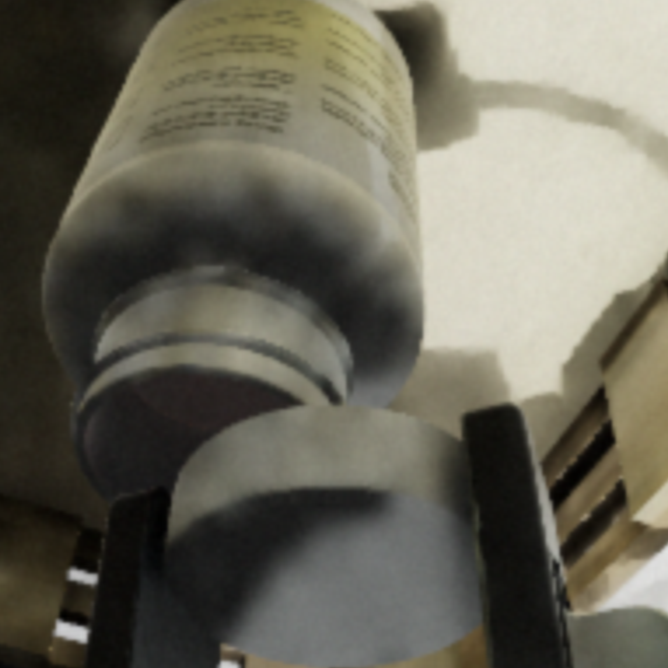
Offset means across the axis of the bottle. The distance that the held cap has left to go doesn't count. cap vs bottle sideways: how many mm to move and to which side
17.0 mm, left
